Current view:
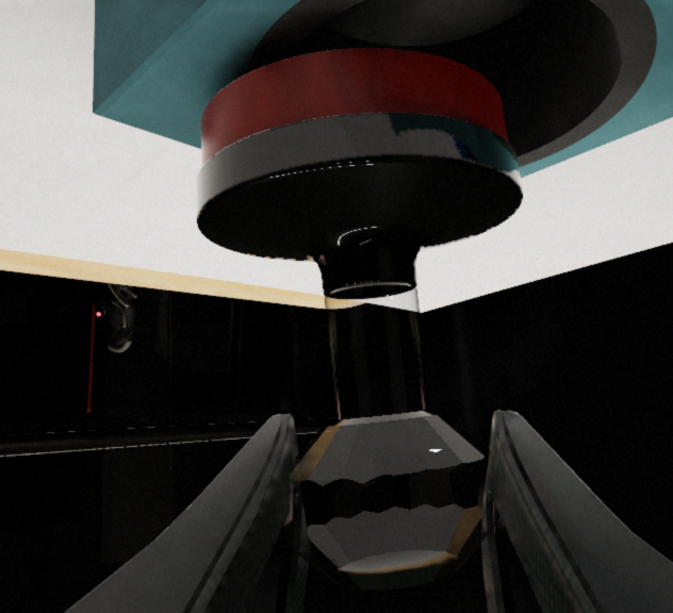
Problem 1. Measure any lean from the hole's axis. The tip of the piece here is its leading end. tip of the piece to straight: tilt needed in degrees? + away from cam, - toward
+4°

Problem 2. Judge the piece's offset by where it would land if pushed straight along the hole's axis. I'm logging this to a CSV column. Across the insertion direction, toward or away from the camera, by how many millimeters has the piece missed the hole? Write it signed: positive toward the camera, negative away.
1.7

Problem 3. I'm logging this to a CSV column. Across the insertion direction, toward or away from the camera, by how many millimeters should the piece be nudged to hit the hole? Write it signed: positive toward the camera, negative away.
-1.7

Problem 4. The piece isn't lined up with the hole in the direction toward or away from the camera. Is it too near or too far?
Too near

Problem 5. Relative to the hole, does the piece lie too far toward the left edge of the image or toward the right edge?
It lies too far toward the left edge.

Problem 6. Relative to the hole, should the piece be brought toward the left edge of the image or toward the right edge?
It should be brought toward the right edge.
